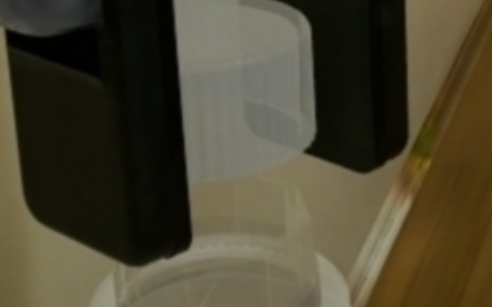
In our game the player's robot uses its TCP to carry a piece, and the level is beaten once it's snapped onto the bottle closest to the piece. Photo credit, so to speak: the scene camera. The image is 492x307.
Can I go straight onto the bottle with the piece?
No. Tilt the piece's tail end 6.8 degrees nearer to the camera, pivoting on its leading end. Move the piece 1.6 mm to the right and 1.5 mm nearer to the camera. Then slide it straight on.
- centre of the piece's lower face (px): (190, 135)
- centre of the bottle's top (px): (211, 215)
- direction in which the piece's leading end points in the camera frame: [0.04, 0.93, 0.36]
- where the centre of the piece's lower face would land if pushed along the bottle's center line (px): (196, 209)
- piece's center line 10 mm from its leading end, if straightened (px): (182, 58)
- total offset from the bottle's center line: 2.2 mm
